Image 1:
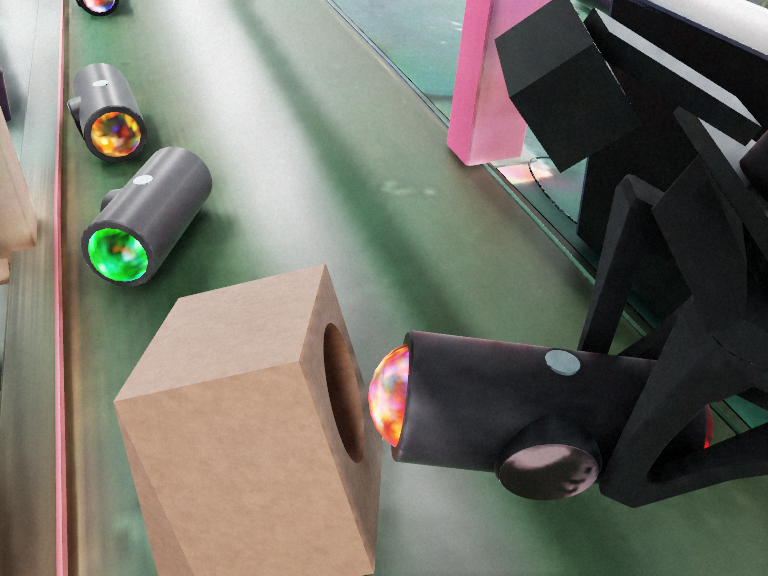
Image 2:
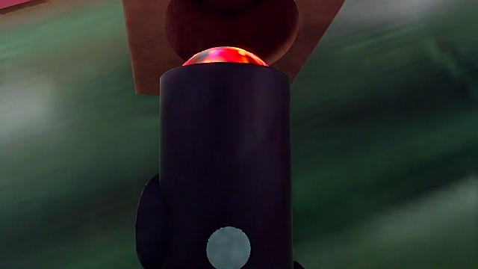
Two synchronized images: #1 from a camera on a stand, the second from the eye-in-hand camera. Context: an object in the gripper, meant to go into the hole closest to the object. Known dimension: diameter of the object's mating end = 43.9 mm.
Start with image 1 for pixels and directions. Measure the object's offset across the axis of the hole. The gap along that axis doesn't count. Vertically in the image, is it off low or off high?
Low
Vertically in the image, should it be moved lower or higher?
Higher
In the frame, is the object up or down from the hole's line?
It's down from the line in the frame.
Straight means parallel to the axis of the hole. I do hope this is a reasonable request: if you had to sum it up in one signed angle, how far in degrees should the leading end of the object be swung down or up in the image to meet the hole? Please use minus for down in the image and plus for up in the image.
-18°
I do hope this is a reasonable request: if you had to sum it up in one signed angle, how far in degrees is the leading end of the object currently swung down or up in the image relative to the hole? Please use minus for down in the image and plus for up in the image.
+18°
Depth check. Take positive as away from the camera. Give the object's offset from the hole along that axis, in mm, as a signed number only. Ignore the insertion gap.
-2.4
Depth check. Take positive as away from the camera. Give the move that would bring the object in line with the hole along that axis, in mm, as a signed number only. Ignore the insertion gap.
+2.4
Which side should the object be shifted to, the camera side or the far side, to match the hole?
The far side, 2.4 mm.
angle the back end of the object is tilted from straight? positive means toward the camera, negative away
-15°
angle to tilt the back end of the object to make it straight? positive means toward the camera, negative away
+15°
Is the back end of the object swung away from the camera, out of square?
Yes
